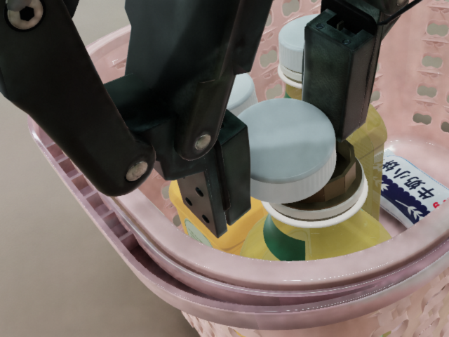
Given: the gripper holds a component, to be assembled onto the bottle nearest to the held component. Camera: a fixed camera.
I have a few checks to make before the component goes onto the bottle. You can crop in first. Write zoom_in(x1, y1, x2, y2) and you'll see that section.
zoom_in(170, 0, 440, 270)
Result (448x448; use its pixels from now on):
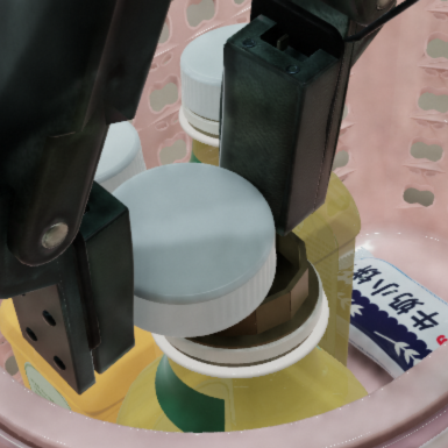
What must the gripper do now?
Swing the component's top 12.0° away from the camera, pivoting on its lower end. Shift the component 10.5 mm right and 4.6 mm away from the camera. Then guide it straight on.
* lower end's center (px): [185, 263]
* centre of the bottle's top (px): [232, 259]
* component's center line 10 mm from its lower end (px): [182, 234]
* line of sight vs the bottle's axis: 49.3°
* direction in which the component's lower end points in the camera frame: [0.14, 0.59, 0.80]
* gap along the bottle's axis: 4.2 mm
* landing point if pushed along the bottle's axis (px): [187, 277]
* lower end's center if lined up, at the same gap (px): [231, 244]
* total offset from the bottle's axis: 11.4 mm
